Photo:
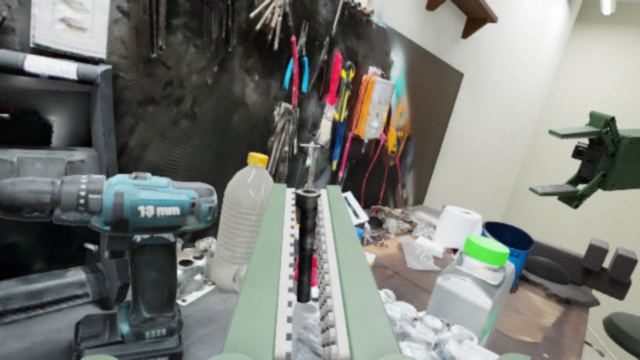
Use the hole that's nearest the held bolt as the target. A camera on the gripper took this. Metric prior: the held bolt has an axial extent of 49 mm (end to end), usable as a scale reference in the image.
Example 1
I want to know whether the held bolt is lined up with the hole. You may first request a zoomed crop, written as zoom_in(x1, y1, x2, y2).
zoom_in(270, 220, 380, 330)
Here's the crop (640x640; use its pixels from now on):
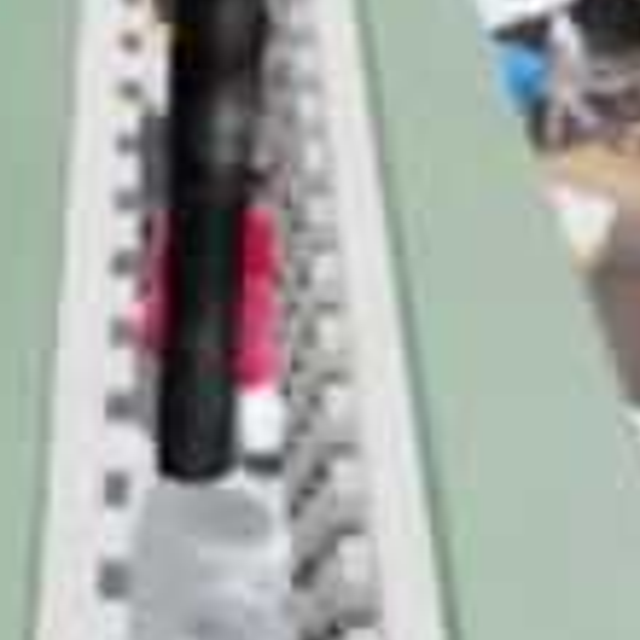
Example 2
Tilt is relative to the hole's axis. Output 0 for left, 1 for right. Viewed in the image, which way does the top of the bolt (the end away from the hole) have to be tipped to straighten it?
1
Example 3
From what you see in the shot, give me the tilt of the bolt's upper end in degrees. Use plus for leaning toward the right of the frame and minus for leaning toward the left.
-8.3°
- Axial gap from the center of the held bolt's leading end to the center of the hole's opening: 1.1 mm
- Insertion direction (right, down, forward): [-0.23, 0.95, 0.22]
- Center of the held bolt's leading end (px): (192, 473)
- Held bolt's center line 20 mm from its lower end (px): (205, 236)
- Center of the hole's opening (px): (224, 511)
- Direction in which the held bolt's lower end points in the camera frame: [-0.06, 0.91, 0.42]
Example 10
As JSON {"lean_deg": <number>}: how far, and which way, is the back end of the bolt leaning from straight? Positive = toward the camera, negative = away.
{"lean_deg": 12.6}
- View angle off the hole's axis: 57.8°
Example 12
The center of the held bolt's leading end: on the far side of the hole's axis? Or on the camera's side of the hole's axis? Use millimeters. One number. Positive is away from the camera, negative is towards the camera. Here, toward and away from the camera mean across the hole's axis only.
+1.6
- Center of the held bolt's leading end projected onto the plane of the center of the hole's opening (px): (189, 488)
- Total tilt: 15.0°
